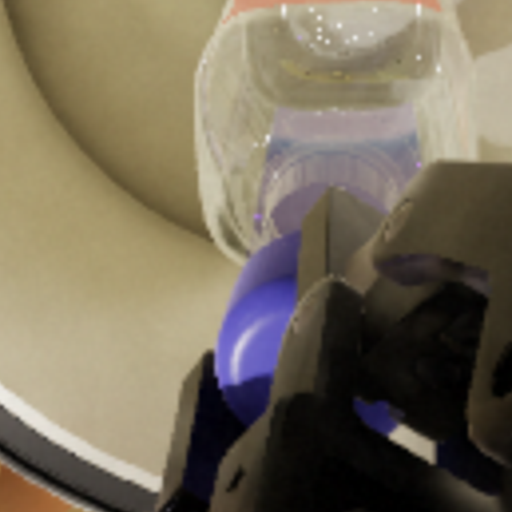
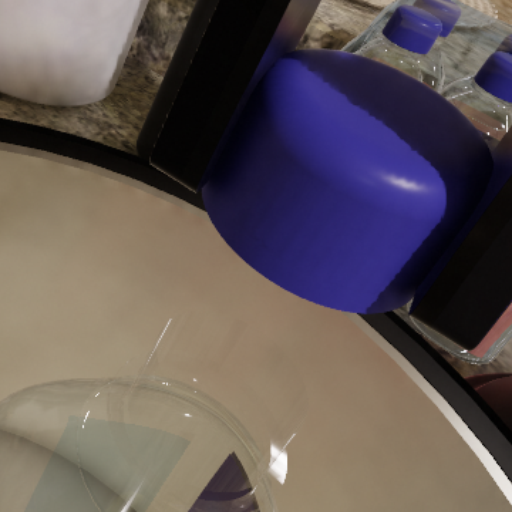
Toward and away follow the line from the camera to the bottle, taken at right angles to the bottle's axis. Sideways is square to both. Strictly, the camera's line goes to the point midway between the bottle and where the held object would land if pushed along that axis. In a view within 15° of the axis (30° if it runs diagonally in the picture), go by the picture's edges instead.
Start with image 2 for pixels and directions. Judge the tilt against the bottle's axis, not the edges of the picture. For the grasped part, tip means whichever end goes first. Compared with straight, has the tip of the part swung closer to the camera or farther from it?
farther
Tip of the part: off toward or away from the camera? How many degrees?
Away, 5°
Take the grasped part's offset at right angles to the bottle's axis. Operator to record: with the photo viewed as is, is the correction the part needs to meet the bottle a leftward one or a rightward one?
Rightward
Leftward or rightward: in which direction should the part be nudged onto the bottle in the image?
Rightward
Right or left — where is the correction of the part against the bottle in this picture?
Right
